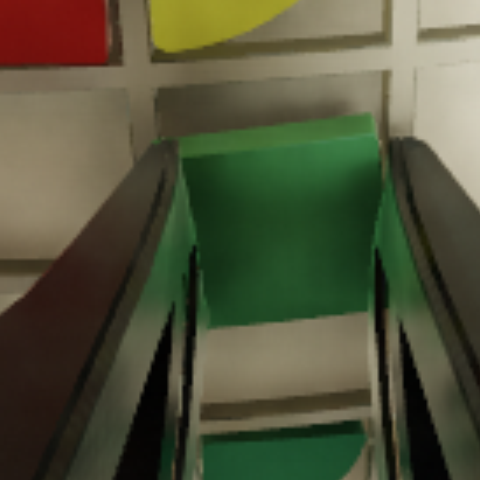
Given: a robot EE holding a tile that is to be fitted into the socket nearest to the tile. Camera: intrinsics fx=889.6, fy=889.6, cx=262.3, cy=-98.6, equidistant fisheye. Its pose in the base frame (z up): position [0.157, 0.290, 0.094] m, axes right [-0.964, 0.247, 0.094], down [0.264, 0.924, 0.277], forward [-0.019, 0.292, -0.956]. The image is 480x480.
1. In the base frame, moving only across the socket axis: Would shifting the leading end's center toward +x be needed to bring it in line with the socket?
no
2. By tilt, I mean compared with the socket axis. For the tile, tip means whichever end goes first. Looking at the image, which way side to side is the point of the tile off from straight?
Right
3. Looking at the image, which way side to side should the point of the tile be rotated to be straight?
Left
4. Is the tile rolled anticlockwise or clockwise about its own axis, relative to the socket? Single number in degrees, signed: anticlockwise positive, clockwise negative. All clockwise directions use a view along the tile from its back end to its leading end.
7.0
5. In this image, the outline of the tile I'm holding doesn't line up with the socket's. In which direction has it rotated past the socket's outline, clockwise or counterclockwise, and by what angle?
Counterclockwise, 7.0°.
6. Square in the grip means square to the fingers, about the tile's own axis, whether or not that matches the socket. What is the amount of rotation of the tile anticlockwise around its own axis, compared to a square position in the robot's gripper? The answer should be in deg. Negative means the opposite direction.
7.6
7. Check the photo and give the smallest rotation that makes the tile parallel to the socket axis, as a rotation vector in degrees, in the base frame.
[-2, -6, 0]
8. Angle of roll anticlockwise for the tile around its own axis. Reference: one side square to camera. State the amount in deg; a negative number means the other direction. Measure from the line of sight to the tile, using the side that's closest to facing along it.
8.9
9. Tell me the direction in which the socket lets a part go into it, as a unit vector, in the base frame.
[0.00, 0.00, -1.00]
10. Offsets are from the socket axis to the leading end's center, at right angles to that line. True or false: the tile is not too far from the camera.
False
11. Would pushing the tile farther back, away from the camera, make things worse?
Yes
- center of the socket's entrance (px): (276, 178)
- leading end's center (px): (276, 216)
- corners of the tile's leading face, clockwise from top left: (148, 138), (373, 109), (393, 283), (191, 305)
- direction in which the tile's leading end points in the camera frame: [0.02, -0.26, 0.96]
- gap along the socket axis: 3.3 mm
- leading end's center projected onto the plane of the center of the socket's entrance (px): (273, 200)
